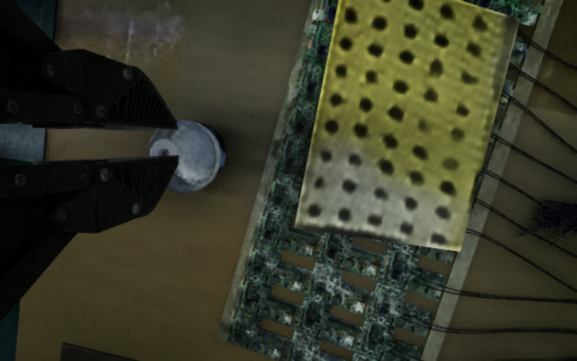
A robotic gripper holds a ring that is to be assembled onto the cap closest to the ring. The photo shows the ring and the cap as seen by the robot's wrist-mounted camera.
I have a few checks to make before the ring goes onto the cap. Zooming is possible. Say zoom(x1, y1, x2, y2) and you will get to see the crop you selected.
zoom(120, 50, 290, 220)
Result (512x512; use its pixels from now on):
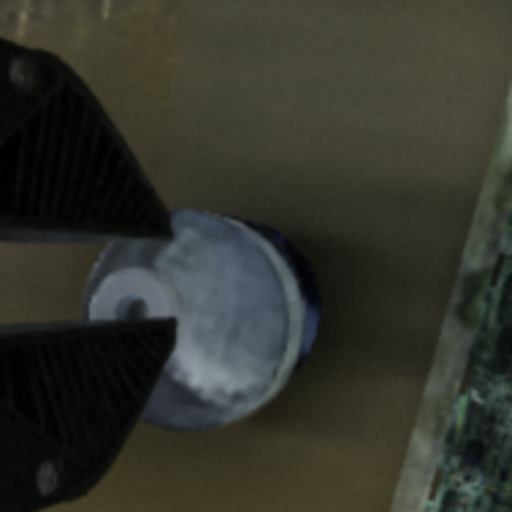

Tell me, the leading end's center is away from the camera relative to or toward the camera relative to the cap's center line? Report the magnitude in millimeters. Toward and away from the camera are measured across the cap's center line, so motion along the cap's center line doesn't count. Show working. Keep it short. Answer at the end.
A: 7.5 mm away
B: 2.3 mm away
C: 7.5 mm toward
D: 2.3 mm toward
Leading end at (142, 315), cap at (181, 321)
Gap along the axis ≈ 31.5 mm
Pushed straight on, it lands at (215, 316)
Its miss has a component of 34.3 px toward the camera
Scale that way ≈ 4.55 px/mm
Offset = 34.3 / 4.55 = 7.5 mm
=> C

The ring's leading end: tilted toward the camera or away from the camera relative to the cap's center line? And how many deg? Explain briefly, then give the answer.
Leading end at (142, 315)
10 mm back along its center line: (120, 309)
If it were straight, that would be at (114, 314)
The difference has a component of 6.0 px toward the camera
At about 5.49 px/mm, that's 6.0 / 5.49 = 1.1 mm
Its rear end leans asin(1.1 / 10) = 6° that way, so its leading end points away from the camera
=> 6° away

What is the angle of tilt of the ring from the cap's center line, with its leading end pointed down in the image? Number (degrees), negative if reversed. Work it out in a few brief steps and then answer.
Leading end at (142, 315)
10 mm back along its center line: (120, 309)
If it were straight, that would be at (114, 314)
The difference has a component of 5.2 px up in the image
At about 5.91 px/mm, that's 5.2 / 5.91 = 0.9 mm
Its rear end leans asin(0.9 / 10) = 5° that way, so its leading end points down in the image
=> 5

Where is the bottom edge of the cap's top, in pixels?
(182, 432)

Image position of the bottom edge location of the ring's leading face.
(141, 359)

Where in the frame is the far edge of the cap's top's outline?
(78, 319)

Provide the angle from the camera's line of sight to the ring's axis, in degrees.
22

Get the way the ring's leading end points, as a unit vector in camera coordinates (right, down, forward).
[0.05, 0.03, 1.00]

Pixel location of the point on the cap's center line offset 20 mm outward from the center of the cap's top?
(134, 321)

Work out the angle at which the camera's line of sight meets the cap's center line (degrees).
25

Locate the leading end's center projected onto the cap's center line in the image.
(103, 320)
